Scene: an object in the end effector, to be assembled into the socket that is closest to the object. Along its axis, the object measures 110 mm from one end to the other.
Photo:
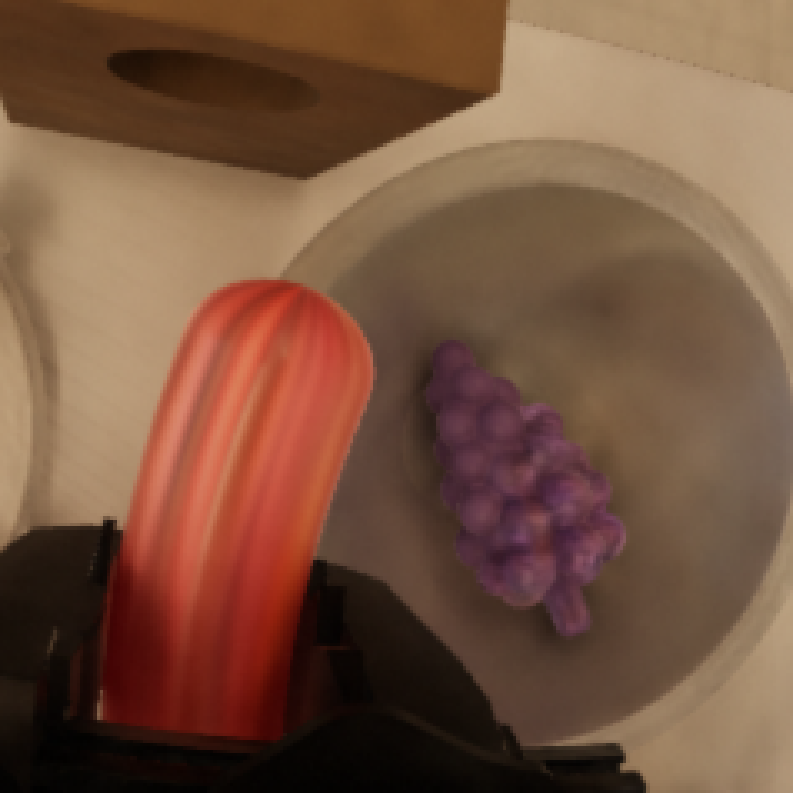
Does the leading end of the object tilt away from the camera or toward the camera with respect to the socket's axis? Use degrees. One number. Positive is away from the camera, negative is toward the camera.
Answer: -5
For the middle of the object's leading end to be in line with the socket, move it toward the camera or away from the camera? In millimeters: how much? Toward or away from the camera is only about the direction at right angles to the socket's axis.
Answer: Away, 5.5 mm
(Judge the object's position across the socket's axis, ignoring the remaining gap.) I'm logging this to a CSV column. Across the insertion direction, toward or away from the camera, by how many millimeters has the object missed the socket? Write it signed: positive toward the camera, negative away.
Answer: 5.5
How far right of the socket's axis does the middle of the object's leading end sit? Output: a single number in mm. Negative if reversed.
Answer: 13.6
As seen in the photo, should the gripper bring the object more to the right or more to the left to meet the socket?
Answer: It should bring it more to the left.
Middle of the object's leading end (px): [281, 279]
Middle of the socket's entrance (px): [212, 82]
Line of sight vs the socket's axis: 76 deg
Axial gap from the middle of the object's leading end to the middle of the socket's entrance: 26.1 mm
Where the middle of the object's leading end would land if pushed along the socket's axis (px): [310, 89]
